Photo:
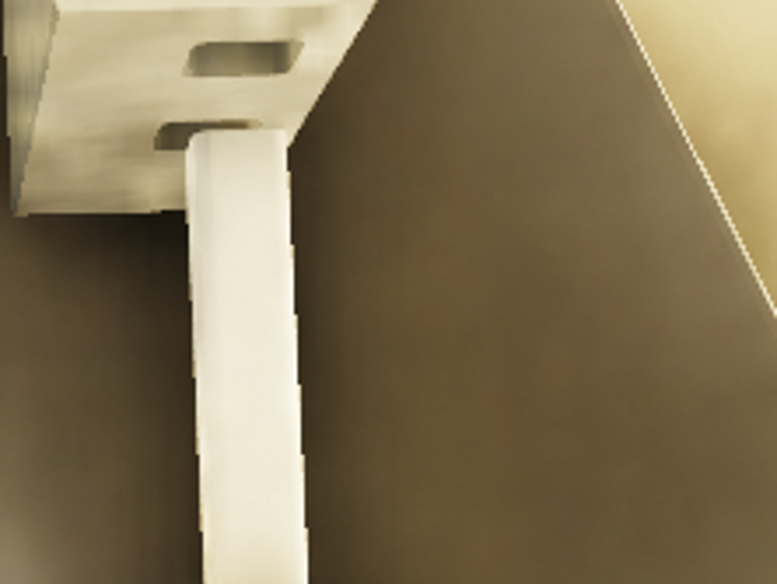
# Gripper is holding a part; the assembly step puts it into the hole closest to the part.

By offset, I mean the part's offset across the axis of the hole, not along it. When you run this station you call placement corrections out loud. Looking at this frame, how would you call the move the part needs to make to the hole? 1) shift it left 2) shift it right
1

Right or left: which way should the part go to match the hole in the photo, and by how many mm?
Left, 2.1 mm
